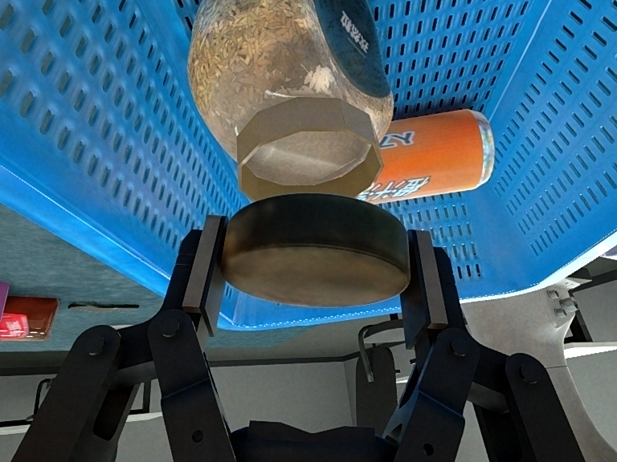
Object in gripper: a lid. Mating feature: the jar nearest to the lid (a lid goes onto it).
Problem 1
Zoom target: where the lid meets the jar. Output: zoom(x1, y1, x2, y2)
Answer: zoom(180, 0, 500, 320)
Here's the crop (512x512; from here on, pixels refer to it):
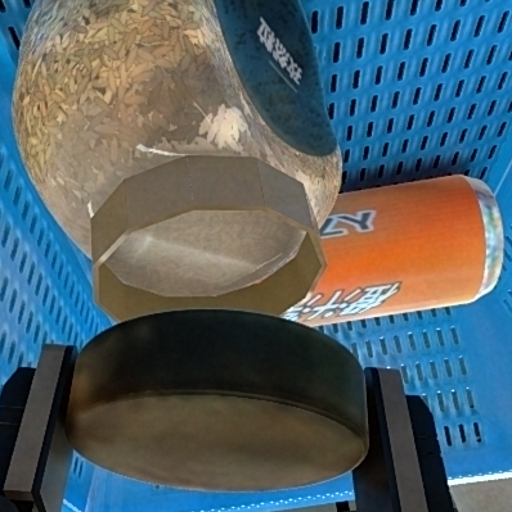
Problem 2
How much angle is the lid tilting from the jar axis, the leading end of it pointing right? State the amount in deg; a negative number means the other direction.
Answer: +10
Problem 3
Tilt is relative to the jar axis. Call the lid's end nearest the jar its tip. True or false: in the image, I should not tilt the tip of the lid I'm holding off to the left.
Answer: False
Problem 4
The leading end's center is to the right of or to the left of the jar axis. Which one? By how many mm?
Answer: 0.7 mm left
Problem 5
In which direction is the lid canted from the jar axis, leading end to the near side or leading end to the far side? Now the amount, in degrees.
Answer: 1° to the far side
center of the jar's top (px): [208, 283]
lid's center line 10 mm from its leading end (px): [216, 421]
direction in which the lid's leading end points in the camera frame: [0.06, -0.89, 0.44]
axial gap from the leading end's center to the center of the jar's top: 26.8 mm
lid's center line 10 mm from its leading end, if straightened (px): [224, 421]
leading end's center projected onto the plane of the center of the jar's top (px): [206, 285]
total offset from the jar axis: 0.9 mm
